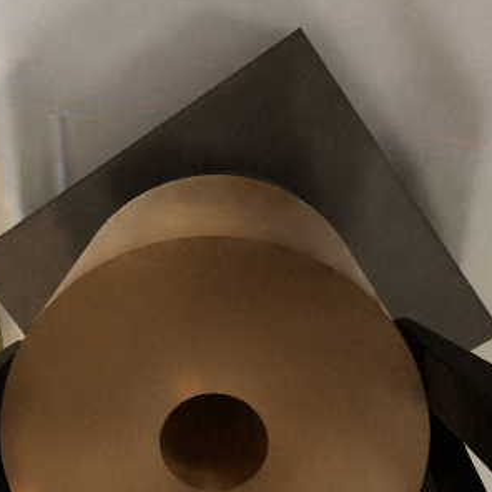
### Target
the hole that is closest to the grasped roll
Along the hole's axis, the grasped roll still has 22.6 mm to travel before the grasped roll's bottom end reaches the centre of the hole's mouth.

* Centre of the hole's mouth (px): [221, 295]
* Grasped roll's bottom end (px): [217, 317]
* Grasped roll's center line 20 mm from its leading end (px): [216, 359]
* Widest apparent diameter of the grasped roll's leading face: 293 px
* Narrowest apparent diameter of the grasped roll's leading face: 274 px
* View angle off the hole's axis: 22°
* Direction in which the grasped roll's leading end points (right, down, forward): [0.01, -0.17, 0.98]
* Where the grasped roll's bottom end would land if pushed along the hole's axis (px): [224, 282]
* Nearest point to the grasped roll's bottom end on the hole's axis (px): [214, 332]

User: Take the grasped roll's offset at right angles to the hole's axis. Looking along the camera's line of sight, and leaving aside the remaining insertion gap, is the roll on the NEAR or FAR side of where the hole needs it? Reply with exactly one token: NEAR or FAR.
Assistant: NEAR

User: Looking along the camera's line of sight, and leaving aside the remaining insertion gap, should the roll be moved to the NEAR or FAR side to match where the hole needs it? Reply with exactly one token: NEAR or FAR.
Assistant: FAR

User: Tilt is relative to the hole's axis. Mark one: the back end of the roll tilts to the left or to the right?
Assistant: right
